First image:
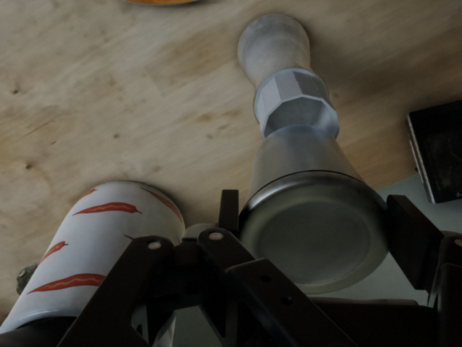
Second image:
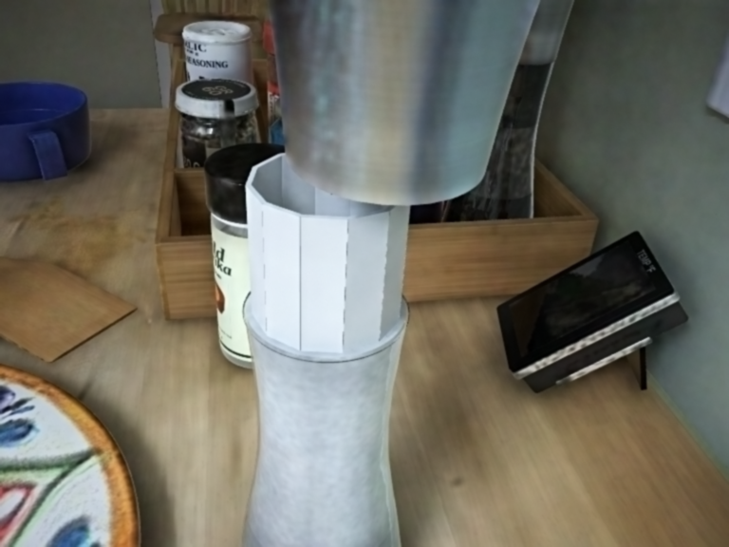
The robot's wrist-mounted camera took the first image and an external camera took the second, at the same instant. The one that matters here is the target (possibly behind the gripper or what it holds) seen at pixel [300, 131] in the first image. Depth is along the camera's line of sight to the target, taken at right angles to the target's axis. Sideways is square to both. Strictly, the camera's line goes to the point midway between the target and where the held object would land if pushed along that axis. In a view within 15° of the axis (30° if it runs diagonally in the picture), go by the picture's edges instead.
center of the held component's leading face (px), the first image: (297, 164)
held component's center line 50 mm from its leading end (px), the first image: (309, 224)
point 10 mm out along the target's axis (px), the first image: (303, 140)
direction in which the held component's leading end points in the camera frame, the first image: [0.04, -0.55, 0.84]
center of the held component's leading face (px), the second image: (385, 156)
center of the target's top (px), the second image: (330, 180)
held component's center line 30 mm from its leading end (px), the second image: (397, 27)
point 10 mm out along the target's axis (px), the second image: (331, 142)
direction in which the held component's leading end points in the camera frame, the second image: [-0.07, 0.81, 0.58]
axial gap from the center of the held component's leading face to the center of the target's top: 10 mm
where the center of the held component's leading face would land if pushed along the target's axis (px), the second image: (383, 193)
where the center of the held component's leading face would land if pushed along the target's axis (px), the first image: (295, 155)

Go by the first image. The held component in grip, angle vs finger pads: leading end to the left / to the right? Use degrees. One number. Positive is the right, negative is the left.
1.3

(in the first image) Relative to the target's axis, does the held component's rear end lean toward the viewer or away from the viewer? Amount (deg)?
away, 0.8 degrees

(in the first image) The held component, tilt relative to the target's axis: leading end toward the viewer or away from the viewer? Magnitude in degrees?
toward, 0.8 degrees

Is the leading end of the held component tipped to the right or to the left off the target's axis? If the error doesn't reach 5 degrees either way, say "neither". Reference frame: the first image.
neither

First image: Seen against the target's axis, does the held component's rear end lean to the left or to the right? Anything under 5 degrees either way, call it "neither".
neither

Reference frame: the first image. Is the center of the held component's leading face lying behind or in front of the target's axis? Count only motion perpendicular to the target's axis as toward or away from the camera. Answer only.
behind

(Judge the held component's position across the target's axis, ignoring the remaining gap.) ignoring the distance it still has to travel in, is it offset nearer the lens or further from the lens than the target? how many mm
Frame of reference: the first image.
further from the lens, 13 mm

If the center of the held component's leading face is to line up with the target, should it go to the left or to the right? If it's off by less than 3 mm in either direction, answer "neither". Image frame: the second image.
left

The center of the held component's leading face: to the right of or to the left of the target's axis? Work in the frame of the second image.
right

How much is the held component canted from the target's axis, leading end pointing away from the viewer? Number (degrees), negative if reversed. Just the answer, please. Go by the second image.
2.5
